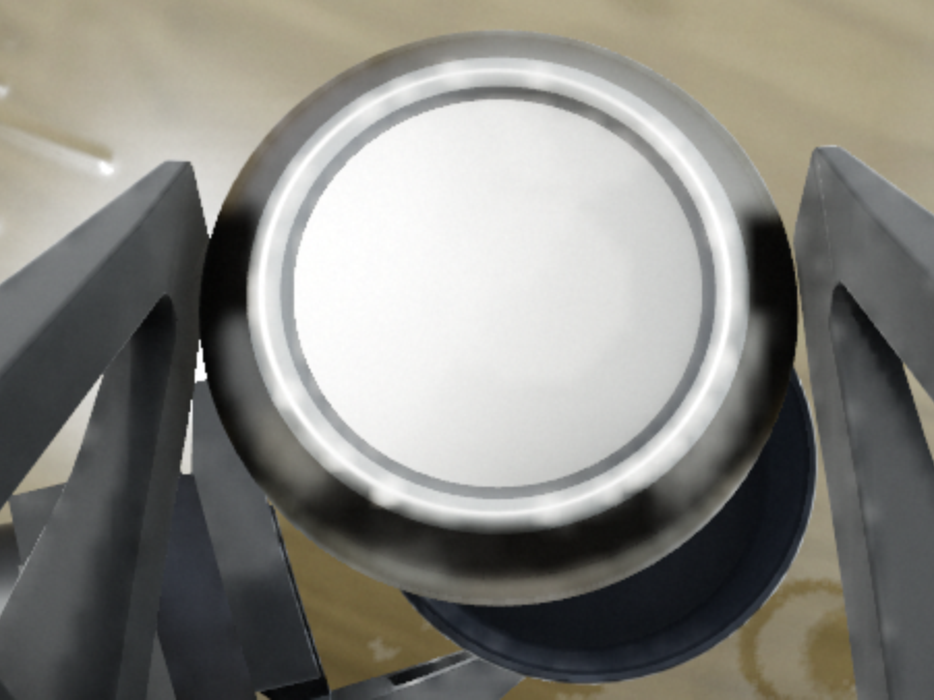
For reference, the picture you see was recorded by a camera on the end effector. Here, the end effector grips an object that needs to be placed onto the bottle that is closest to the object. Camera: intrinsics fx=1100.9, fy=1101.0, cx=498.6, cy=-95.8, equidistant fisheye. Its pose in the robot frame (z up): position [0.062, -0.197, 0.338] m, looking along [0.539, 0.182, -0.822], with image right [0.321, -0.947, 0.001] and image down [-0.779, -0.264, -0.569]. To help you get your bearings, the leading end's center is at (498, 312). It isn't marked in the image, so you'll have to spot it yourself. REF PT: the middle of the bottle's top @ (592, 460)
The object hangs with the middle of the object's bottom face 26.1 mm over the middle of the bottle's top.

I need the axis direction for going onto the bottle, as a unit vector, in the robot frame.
[0.00, 0.00, -1.00]
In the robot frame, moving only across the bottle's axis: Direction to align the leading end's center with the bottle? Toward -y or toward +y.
-y
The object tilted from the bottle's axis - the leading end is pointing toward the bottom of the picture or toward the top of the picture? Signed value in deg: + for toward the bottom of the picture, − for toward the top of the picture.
0
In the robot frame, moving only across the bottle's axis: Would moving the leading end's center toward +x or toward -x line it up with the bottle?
-x
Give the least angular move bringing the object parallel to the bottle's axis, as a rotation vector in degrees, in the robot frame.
[0, 0, 0]
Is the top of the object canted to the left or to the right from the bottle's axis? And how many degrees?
1° left
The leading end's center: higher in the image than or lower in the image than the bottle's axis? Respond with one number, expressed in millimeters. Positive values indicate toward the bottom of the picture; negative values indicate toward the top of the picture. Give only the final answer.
-13.9
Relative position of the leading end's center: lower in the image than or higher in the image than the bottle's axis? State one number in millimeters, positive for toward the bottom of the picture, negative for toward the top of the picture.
-13.9
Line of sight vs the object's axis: 13°
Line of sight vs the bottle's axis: 7°
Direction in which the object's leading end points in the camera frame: [0.01, 0.57, 0.82]
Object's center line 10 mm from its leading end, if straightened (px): (498, 289)
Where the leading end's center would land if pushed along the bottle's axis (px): (498, 357)
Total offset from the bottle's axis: 18.3 mm
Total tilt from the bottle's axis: 1°
